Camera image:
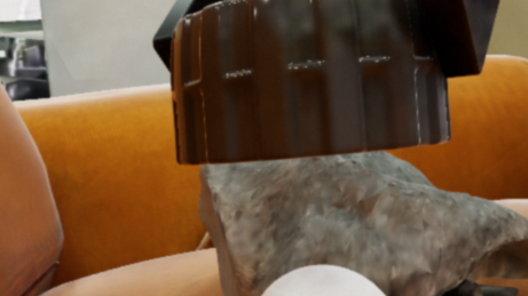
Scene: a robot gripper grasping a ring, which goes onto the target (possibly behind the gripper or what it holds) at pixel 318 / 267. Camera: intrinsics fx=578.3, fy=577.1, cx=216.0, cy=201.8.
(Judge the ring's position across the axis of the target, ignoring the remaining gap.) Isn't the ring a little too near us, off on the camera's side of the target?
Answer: Yes

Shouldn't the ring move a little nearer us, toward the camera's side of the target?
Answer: No

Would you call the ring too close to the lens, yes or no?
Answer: Yes
